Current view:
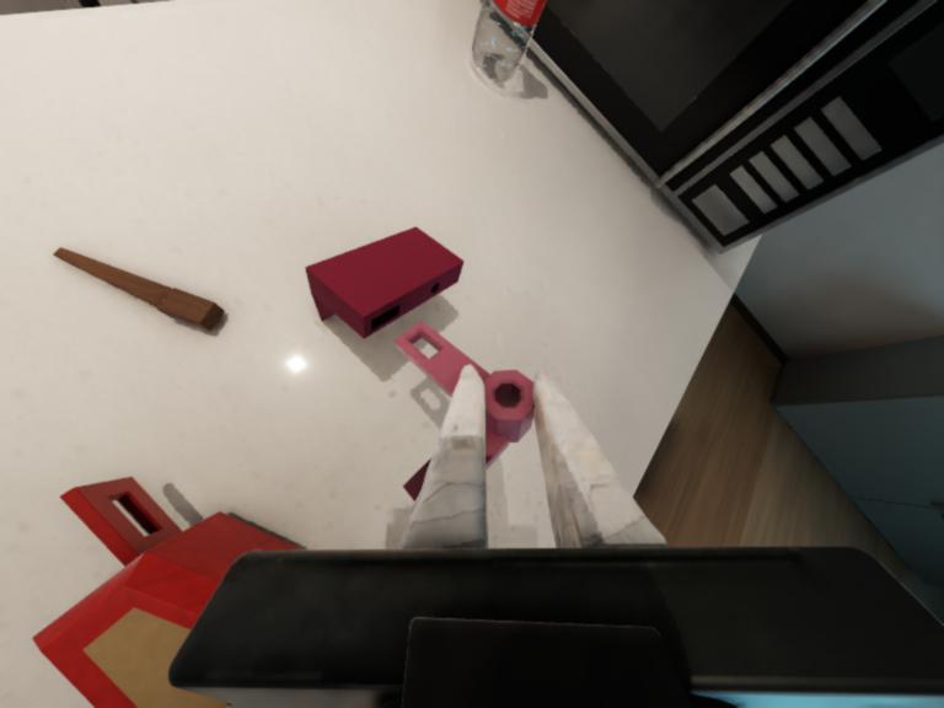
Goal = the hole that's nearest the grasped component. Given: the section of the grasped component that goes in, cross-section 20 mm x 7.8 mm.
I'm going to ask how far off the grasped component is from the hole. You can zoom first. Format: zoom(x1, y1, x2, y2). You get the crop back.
zoom(340, 260, 530, 450)
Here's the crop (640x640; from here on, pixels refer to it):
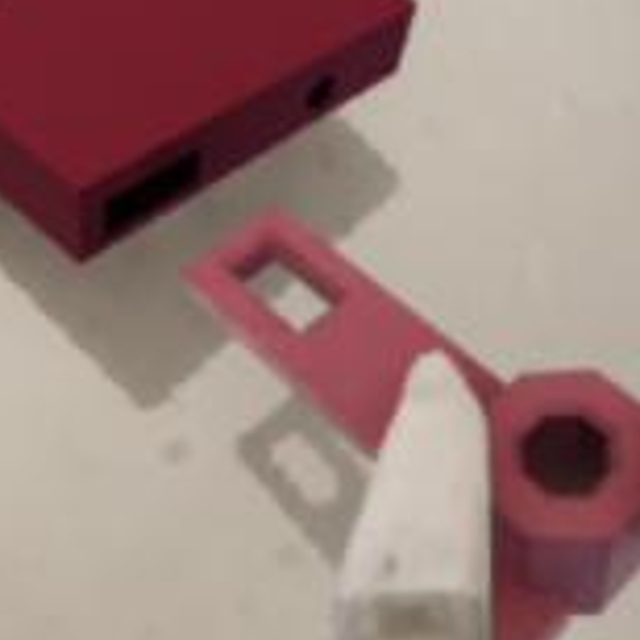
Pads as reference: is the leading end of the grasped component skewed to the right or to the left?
Left
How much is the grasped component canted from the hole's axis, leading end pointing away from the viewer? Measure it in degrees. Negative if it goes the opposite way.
15
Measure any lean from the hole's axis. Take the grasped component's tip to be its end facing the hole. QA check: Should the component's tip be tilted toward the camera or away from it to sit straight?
The tip should be tilted 15° toward the camera.
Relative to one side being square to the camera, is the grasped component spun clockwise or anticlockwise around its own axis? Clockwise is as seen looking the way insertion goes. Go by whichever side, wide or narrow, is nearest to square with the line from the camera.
Clockwise
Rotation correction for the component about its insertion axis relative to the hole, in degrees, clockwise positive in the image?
+14
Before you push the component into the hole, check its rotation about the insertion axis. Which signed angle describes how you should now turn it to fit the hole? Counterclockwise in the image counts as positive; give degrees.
-14°
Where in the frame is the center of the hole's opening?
(154, 191)
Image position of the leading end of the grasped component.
(233, 250)
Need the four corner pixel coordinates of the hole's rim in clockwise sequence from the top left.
(104, 201), (201, 146), (198, 181), (105, 237)
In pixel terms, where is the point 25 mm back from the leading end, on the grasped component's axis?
(331, 332)
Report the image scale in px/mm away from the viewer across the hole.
3.0
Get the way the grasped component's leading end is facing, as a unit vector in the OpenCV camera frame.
[-0.71, -0.55, 0.45]
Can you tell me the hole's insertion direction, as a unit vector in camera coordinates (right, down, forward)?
[-0.76, -0.61, 0.21]
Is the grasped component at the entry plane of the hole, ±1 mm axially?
No
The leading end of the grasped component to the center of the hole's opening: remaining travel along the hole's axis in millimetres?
18.4 mm
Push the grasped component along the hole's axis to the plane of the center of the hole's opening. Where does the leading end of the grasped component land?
(156, 186)
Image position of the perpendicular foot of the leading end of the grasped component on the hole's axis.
(230, 254)
